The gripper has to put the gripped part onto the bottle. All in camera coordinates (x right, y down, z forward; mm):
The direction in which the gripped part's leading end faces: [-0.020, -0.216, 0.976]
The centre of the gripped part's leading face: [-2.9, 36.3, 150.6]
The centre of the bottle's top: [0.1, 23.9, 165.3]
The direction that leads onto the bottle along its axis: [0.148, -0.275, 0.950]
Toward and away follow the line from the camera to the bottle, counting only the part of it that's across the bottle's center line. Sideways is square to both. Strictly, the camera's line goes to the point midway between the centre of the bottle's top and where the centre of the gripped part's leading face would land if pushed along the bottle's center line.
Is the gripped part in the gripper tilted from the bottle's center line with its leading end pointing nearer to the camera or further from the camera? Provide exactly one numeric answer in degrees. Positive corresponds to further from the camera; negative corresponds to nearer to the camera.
6

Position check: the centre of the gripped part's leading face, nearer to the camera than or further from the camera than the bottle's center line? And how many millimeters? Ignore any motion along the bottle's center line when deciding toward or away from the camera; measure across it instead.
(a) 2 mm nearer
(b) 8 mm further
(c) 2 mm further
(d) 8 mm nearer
b

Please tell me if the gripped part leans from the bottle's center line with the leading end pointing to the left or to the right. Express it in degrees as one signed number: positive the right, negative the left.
-8
